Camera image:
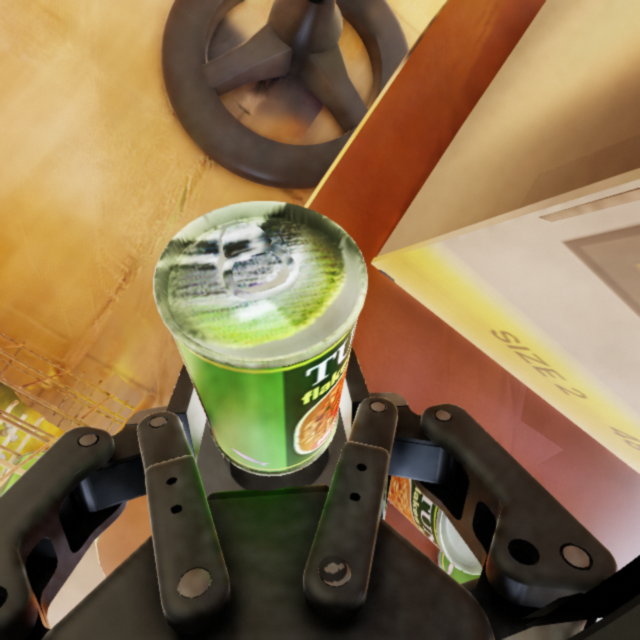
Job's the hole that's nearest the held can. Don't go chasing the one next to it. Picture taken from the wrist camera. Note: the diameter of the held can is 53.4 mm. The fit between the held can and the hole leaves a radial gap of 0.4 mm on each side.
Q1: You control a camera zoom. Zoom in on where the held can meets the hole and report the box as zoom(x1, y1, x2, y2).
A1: zoom(80, 200, 460, 580)
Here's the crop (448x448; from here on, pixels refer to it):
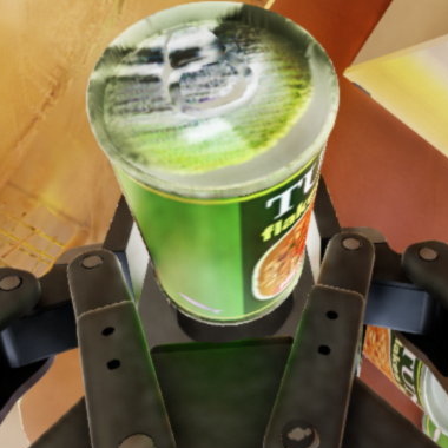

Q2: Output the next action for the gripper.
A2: Move the held can 3 mm to the far side. Then slide it straight in.

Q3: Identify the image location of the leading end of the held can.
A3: (229, 248)

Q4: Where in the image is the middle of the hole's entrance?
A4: (232, 284)

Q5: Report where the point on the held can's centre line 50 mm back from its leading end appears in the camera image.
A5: (222, 174)

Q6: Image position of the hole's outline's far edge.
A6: (225, 226)

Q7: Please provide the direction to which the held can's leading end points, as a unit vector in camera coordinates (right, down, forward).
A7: [-0.05, 0.57, 0.82]

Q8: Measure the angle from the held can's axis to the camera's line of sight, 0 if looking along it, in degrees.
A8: 23°

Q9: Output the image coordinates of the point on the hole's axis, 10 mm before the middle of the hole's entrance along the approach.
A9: (231, 275)

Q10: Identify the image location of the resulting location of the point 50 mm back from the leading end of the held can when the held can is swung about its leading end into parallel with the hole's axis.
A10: (219, 174)

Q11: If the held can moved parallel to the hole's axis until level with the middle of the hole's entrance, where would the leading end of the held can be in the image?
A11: (234, 290)

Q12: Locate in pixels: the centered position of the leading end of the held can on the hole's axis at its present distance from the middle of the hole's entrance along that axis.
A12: (226, 241)

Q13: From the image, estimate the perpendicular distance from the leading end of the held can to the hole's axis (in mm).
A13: 3 mm
